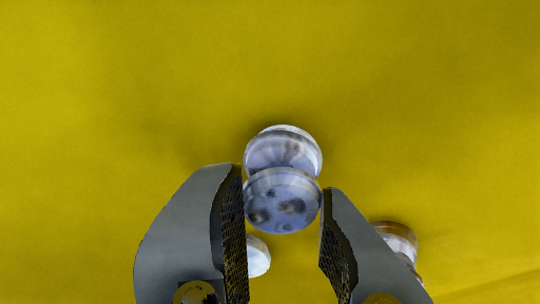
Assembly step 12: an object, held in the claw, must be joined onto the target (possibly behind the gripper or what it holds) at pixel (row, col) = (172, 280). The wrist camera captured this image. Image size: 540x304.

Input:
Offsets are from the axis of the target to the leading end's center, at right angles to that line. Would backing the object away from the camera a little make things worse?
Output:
Yes
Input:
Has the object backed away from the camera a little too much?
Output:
Yes
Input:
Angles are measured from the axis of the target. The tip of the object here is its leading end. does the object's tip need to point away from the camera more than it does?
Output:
no
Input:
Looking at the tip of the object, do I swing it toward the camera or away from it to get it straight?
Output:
Toward
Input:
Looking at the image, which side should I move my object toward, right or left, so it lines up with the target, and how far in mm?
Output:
Left, 1.1 mm
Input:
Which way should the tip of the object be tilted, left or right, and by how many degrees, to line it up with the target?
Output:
Right, 9 degrees
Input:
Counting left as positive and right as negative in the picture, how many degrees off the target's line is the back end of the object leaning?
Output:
-9°
